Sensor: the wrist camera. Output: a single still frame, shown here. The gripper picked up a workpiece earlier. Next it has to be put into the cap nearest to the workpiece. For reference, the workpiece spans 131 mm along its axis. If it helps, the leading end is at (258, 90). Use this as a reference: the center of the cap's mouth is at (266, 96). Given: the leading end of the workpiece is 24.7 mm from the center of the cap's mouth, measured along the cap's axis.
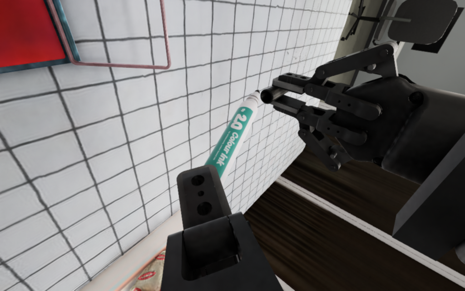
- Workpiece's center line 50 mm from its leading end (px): (241, 121)
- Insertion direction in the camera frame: [0.63, -0.43, 0.65]
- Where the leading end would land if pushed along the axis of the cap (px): (271, 84)
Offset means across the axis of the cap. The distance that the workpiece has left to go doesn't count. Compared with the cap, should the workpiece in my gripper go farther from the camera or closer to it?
It should go farther from the camera.
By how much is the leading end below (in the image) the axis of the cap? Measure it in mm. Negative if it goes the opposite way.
-9.4
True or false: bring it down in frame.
True
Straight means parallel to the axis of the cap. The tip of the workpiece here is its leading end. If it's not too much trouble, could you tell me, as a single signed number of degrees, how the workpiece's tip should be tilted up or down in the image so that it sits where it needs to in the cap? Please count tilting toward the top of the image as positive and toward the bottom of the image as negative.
-20°
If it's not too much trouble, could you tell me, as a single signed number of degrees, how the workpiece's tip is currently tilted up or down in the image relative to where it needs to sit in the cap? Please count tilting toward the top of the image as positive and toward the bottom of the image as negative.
+20°
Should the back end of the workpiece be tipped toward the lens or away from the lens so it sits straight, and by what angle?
Away from the lens, 9°
